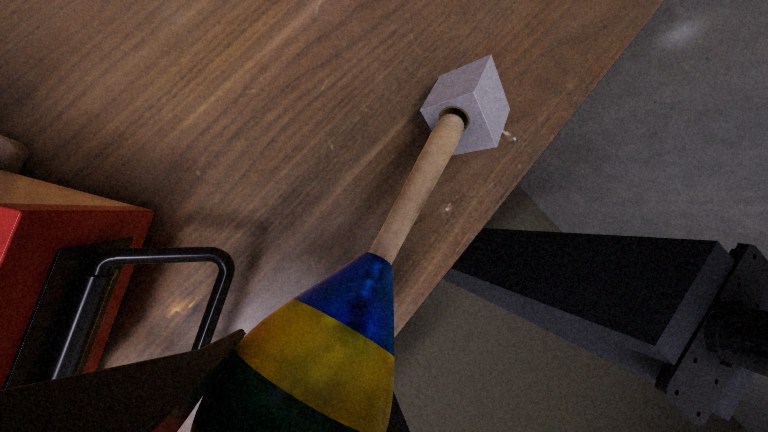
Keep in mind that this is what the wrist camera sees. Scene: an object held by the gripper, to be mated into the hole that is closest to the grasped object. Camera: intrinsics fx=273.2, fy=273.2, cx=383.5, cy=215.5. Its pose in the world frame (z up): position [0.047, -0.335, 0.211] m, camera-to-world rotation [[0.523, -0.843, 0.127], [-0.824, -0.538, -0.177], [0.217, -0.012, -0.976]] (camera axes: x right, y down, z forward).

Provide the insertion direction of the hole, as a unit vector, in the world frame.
[0.94, 0.00, -0.34]
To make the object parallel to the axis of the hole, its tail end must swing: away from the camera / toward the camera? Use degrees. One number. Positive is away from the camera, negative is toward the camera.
0
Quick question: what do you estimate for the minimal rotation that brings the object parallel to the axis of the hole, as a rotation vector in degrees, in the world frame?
[1, 0, 2]
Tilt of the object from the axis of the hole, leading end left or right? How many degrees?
right, 2°
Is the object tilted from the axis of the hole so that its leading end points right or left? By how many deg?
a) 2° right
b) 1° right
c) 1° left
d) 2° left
a
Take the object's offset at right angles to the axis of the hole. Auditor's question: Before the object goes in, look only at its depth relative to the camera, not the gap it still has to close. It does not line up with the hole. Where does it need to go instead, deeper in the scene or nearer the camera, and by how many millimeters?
Deeper in the scene, 4.4 mm
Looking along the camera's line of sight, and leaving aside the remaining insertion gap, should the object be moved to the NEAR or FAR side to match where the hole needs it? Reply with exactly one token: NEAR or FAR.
FAR
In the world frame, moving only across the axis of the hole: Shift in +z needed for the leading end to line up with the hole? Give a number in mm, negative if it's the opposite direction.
-4.1
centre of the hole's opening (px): [453, 119]
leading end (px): [453, 122]
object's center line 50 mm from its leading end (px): [421, 181]
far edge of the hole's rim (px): [449, 129]
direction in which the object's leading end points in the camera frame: [0.45, -0.77, 0.46]
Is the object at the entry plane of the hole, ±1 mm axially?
no
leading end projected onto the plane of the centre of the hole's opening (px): [456, 114]
